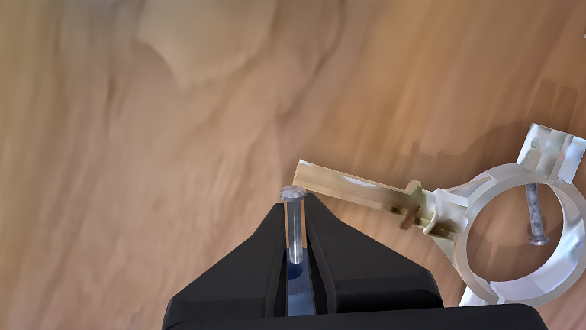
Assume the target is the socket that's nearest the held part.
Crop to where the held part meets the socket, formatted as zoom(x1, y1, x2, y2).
zoom(250, 190, 380, 320)
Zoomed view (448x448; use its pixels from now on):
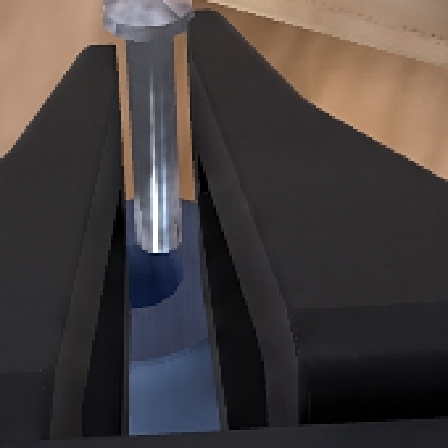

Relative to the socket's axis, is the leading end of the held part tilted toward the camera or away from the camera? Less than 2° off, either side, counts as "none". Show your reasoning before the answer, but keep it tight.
If it were straight, the held part would be seen about 44° from end-on
It's seen about 53° from end-on
Its tail end leans 53 - 44 = 9° away from the camera, so its leading end points toward the camera
Final answer: Toward

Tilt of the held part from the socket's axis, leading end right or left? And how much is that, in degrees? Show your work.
Leading end at (159, 239)
20 mm back along its center line: (150, 65)
If it were straight, that would be at (123, 89)
The difference has a component of 32.6 px right
At about 10.75 px/mm, that's 32.6 / 10.75 = 3.0 mm
Its tail end leans asin(3.0 / 20) = 9° that way, so its leading end points left
Final answer: Left, 9°

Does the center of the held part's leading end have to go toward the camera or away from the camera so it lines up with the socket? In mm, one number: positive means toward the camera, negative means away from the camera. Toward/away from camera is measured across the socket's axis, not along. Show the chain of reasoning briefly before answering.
Leading end at (159, 239), socket at (141, 275)
Gap along the axis ≈ 8.5 mm
Pushed straight in, it lands at (172, 297)
Its miss has a component of 28.7 px toward the camera
Scale that way ≈ 7.28 px/mm
Offset = 28.7 / 7.28 = 3.9 mm
Final answer: -3.9
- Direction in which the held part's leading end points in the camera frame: [0.04, 0.89, 0.45]
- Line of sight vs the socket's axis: 44°
